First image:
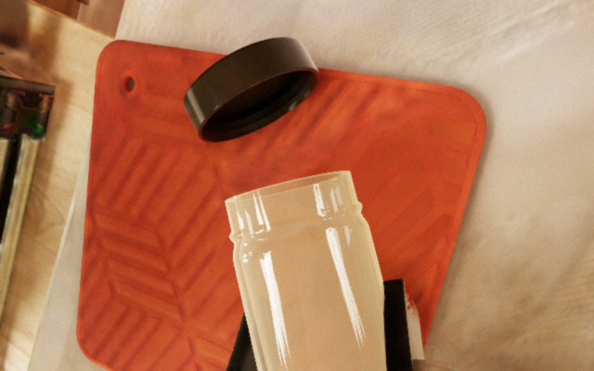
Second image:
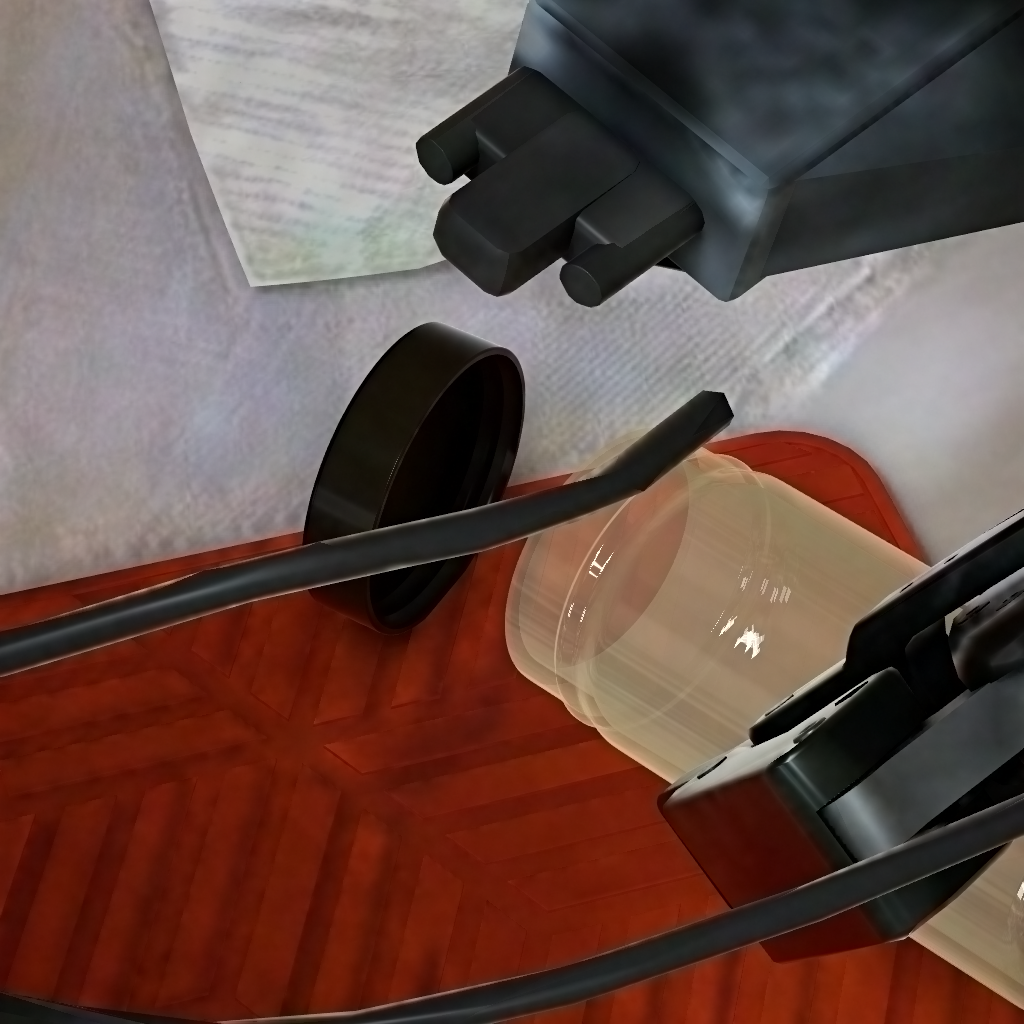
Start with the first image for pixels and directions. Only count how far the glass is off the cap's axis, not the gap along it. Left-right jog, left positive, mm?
-4.7 mm
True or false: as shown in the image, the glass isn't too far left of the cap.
False
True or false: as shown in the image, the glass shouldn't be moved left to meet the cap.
True
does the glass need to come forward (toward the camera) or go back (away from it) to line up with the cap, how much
back, 3.2 mm
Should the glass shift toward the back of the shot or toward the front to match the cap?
Toward the back
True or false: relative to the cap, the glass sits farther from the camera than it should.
False
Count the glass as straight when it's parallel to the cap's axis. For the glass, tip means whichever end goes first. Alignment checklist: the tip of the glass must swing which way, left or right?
left
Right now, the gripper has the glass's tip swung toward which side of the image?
Right
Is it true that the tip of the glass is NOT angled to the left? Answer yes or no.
yes
